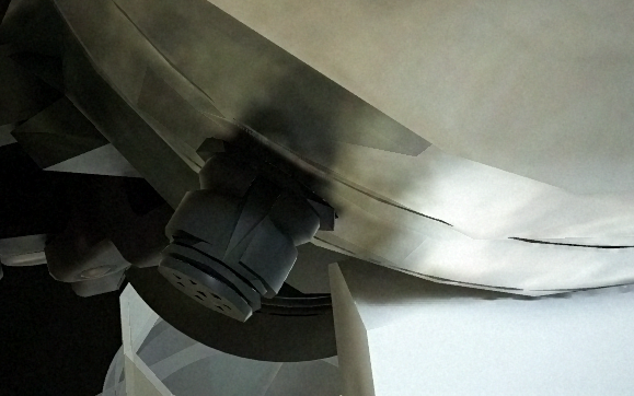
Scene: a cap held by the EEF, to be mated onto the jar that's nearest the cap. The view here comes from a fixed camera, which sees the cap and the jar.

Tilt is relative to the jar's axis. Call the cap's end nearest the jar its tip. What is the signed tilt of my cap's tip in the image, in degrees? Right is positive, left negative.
-5°
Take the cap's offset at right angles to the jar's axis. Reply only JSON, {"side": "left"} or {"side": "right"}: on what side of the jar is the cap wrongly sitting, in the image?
{"side": "right"}
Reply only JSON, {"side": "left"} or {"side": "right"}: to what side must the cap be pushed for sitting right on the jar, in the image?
{"side": "left"}
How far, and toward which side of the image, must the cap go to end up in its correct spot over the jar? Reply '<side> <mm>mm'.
left 3mm
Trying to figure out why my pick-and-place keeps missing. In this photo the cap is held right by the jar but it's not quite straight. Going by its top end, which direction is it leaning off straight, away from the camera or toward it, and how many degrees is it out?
Toward the camera, 16°
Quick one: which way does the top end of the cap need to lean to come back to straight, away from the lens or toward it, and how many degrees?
Away from the lens, 16°
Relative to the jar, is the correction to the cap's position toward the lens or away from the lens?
Away from the lens
